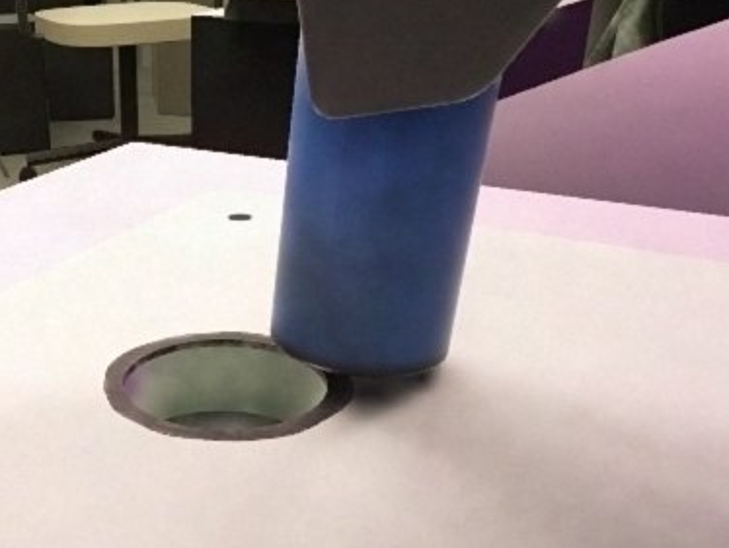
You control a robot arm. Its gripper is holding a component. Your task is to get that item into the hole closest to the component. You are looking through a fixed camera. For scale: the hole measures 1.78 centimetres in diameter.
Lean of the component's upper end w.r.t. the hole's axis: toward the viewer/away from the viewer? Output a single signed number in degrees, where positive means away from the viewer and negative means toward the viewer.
+1

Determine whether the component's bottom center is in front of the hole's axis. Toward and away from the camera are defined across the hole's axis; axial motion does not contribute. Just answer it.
no
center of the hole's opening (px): [224, 380]
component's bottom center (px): [357, 342]
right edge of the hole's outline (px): [328, 385]
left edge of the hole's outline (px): [123, 376]
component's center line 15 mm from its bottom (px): [381, 180]
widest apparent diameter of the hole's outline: 204 px
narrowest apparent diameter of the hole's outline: 90 px
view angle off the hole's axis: 64 degrees
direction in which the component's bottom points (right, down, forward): [-0.03, 0.89, 0.45]
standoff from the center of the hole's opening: 1.7 mm
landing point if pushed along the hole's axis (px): [355, 359]
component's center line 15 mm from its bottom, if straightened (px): [370, 180]
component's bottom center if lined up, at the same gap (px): [224, 363]
